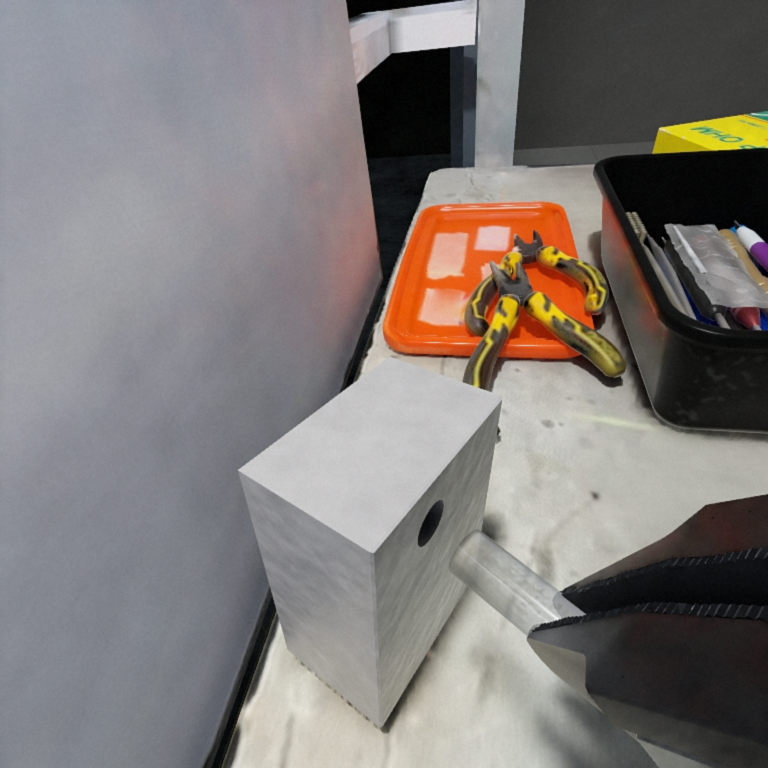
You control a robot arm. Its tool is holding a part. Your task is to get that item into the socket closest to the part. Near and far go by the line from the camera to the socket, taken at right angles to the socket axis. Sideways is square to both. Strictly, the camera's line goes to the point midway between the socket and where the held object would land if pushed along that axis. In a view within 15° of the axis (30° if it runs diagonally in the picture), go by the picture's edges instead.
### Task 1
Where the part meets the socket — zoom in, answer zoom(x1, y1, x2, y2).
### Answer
zoom(370, 460, 610, 700)
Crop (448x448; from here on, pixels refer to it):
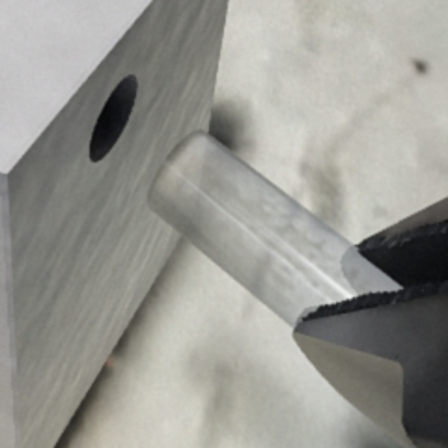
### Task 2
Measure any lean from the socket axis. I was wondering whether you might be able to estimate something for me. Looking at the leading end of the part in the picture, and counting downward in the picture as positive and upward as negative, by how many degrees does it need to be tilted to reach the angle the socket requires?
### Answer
+10°
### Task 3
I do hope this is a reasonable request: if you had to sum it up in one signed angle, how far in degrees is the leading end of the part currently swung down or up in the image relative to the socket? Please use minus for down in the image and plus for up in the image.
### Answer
+10°
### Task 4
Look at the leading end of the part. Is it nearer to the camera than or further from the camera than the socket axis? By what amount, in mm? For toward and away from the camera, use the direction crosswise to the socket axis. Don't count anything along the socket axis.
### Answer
0.4 mm nearer
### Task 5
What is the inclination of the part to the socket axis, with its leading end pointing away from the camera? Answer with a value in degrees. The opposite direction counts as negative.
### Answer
6
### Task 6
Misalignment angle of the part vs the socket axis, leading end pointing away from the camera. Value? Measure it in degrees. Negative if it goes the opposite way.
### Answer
6
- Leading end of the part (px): [177, 169]
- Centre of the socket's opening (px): [114, 118]
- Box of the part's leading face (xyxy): [146, 129, 206, 208]
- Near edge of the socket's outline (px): [101, 110]
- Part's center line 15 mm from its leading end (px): [290, 259]
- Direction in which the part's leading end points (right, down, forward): [-0.68, -0.41, 0.60]
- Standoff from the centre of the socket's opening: 9.4 mm
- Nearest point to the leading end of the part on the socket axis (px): [184, 156]
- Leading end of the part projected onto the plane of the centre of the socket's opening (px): [107, 130]
